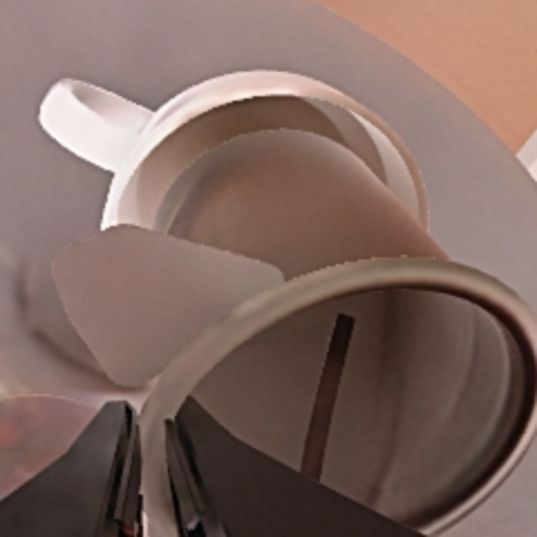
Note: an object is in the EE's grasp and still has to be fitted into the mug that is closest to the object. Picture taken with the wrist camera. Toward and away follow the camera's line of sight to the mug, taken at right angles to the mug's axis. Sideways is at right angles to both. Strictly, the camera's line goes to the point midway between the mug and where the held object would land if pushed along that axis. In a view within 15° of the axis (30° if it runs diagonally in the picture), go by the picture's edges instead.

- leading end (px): [272, 245]
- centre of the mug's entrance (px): [271, 252]
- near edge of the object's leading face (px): [228, 139]
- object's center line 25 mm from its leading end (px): [290, 290]
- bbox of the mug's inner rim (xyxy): [109, 95, 420, 379]
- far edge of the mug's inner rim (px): [318, 366]
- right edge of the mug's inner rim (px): [418, 189]
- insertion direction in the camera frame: [-0.08, -0.38, 0.92]
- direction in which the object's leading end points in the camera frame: [-0.08, -0.39, 0.92]
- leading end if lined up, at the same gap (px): [273, 258]
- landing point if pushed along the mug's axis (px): [269, 239]
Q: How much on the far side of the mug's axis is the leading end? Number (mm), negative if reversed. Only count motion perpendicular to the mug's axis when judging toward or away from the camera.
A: -4
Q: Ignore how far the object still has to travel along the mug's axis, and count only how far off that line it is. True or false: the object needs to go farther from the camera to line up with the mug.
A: True
